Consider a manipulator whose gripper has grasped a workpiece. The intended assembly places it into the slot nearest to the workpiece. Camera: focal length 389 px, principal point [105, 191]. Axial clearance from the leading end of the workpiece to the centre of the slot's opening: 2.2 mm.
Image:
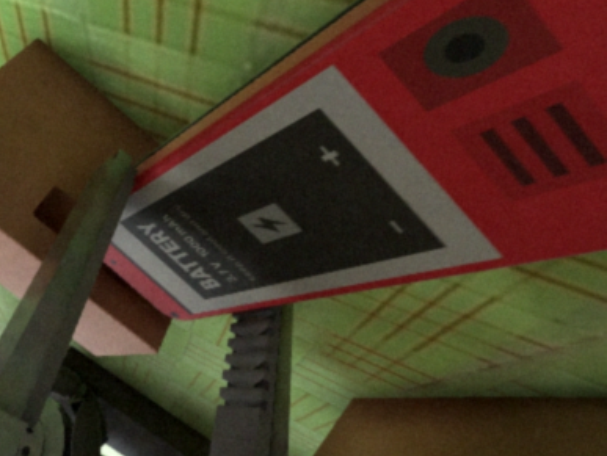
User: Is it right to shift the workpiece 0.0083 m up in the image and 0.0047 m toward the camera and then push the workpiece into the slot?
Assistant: No. Tilt the workpiece's tail end 4° toward the camera, pivoting on its leading end. Then make that move, and push it straight in.
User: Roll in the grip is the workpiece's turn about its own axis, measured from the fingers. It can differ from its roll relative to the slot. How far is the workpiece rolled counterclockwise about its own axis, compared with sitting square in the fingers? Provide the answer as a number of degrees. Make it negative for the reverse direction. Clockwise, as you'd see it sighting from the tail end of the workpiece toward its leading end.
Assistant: -9
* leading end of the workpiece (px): [128, 263]
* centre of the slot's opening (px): [102, 246]
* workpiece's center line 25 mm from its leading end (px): [181, 241]
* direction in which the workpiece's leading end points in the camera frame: [-0.51, 0.37, 0.78]
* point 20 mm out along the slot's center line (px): [135, 227]
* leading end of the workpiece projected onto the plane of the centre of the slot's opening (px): [125, 264]
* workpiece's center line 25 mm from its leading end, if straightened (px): [177, 242]
